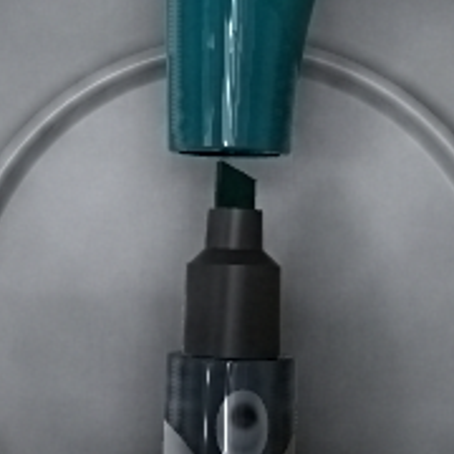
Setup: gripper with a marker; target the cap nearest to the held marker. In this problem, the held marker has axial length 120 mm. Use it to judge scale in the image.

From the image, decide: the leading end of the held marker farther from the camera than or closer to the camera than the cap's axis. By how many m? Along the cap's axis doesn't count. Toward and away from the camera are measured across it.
Hard to tell from this view: somewhere between 0.0220 m closer and 0.0010 m farther. A closer look or another angle would help.
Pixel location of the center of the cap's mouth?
[229, 154]
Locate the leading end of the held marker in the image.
[230, 161]
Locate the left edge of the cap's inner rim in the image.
[177, 152]
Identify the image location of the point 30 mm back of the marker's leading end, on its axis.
[223, 402]
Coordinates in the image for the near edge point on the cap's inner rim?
[229, 150]
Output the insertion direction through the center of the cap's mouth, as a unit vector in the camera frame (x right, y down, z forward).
[0.03, -0.99, 0.14]
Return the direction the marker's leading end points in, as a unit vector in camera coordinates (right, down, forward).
[0.03, -0.98, 0.19]
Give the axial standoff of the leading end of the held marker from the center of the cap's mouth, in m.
0.0012 m
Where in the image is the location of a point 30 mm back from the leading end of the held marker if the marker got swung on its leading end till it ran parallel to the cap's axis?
[223, 400]
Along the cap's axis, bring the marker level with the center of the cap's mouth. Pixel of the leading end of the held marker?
[230, 152]
